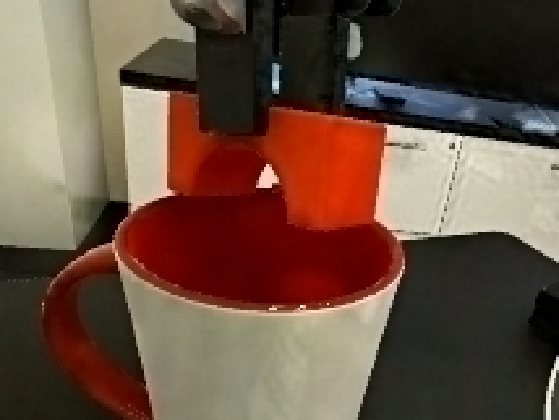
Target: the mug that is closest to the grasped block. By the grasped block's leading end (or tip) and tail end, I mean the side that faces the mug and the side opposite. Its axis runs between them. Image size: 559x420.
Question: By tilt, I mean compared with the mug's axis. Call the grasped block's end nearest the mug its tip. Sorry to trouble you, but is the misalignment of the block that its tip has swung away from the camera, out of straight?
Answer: No
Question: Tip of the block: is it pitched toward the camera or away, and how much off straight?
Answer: Toward, 12°
